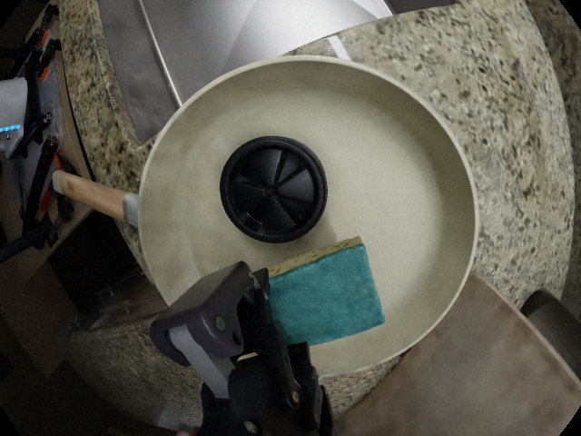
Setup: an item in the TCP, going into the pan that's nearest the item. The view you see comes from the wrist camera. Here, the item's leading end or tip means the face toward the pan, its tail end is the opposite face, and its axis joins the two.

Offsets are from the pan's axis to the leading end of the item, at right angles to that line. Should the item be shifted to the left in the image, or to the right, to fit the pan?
It should be shifted to the left.
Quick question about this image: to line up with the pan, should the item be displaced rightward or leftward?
It should be displaced leftward.
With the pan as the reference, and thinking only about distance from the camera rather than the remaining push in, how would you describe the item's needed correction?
Closer to the camera
